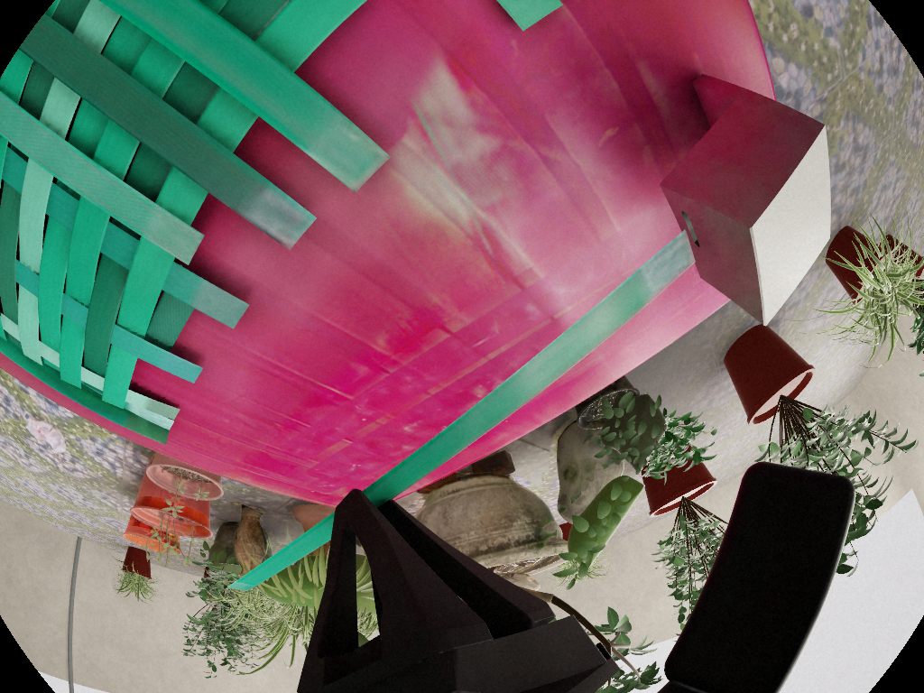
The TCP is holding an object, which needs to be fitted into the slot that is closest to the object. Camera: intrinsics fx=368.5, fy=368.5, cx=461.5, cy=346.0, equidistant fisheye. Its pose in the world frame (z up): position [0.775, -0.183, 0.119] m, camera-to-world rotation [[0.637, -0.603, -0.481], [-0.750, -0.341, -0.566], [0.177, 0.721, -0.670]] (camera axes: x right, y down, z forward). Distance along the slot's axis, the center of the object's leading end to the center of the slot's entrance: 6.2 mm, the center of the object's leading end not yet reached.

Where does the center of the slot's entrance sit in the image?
x=691, y=230
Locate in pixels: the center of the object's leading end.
x=690, y=246
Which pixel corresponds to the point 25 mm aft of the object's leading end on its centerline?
x=634, y=298
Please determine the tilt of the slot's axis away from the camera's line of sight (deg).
68.1
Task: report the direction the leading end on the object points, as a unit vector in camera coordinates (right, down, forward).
[0.72, -0.64, -0.26]
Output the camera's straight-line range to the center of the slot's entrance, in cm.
12.7 cm
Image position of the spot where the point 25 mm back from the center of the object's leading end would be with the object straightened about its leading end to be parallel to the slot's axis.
x=638, y=303
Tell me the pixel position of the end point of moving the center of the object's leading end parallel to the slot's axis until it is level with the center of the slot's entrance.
x=702, y=233
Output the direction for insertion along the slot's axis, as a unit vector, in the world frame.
[0.97, -0.11, -0.20]
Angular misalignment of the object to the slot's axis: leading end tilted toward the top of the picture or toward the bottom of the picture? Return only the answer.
Down
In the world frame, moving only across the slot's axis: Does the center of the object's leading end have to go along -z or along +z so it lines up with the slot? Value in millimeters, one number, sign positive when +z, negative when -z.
-5.1
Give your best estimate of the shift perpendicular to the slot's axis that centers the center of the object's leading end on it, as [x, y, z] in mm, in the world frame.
[-1.2, -1.7, -5.1]
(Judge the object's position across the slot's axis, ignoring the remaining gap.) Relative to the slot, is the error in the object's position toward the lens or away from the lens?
Toward the lens
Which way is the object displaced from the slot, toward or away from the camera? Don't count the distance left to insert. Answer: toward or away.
toward
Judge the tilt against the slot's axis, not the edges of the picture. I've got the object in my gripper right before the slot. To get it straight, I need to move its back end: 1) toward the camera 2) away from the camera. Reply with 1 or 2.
2
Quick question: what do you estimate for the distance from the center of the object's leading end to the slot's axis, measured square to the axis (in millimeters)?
5.6
